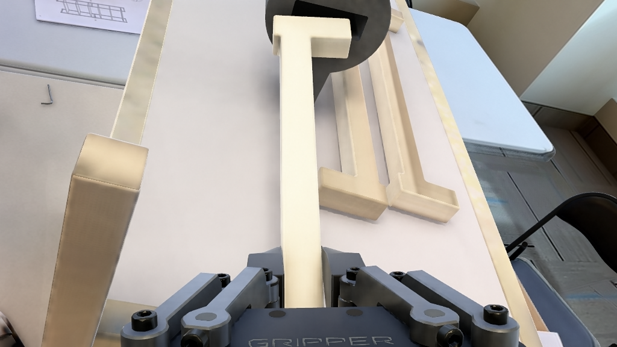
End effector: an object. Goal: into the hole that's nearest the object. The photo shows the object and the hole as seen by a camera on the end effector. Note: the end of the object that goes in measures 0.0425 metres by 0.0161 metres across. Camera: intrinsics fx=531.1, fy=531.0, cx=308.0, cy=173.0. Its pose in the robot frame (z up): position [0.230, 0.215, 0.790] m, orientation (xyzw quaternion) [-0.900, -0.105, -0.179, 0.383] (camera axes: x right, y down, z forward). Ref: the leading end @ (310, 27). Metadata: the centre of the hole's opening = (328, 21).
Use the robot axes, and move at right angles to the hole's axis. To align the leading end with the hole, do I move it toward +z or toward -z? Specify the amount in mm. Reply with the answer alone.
+z, 4.8 mm
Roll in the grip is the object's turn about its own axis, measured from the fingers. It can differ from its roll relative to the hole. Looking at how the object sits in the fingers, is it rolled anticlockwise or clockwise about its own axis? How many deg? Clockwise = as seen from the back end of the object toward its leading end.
clockwise, 2°
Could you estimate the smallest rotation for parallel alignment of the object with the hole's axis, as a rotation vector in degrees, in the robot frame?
[-11, -1, -4]
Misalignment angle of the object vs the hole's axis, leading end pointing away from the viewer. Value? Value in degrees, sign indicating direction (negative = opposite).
-11
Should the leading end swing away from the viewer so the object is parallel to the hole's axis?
yes
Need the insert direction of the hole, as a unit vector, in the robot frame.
[-0.11, 0.99, 0.00]
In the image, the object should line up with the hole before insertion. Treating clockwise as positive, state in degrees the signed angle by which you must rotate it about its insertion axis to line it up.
+11°
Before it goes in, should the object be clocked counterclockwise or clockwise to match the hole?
clockwise
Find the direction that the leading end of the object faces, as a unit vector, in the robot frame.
[-0.17, 0.97, 0.19]
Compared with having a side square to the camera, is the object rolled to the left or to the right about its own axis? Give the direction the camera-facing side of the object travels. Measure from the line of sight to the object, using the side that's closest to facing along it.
right
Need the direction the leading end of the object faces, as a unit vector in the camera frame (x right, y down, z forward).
[-0.03, -0.84, 0.54]
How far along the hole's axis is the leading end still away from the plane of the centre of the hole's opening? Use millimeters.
4.9 mm
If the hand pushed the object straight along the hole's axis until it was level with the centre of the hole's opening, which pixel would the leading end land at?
(310, 22)
